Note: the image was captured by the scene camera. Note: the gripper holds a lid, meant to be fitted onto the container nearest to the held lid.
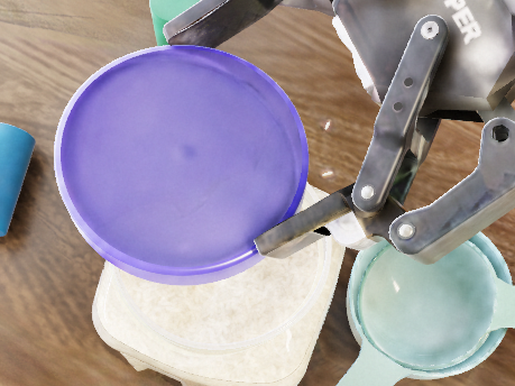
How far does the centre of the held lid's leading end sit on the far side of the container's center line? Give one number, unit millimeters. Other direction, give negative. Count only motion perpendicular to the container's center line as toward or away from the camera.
26.9
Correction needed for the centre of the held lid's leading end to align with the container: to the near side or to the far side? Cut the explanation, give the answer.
near side
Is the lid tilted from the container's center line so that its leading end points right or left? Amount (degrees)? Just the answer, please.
left, 1°
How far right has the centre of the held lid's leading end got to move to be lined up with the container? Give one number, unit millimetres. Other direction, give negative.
9.2
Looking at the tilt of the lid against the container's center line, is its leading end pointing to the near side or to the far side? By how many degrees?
0°
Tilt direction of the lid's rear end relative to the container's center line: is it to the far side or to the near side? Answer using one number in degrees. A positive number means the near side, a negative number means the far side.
0
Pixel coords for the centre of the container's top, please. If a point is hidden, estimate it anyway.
(222, 241)
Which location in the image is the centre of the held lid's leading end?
(186, 168)
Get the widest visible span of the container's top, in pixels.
223 px
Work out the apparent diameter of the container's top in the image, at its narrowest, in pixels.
207 px
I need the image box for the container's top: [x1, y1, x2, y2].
[110, 141, 331, 349]
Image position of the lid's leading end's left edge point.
(60, 185)
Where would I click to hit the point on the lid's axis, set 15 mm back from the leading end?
(183, 153)
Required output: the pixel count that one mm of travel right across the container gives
2.5
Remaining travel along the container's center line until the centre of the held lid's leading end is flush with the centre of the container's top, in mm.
15.1 mm
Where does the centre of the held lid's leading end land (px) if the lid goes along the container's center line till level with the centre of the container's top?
(189, 183)
